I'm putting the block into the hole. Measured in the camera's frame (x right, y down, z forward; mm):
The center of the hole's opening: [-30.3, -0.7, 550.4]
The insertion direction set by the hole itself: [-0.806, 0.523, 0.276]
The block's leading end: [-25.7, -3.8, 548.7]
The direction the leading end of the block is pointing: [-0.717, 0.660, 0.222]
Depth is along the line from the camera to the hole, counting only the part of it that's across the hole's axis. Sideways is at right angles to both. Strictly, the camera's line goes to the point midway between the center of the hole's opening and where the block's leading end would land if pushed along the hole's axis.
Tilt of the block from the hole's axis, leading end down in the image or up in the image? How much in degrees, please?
9° down

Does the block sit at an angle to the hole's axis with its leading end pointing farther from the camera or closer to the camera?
closer

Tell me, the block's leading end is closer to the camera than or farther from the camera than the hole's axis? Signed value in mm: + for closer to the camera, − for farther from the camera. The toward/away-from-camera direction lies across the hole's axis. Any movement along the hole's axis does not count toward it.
0.2
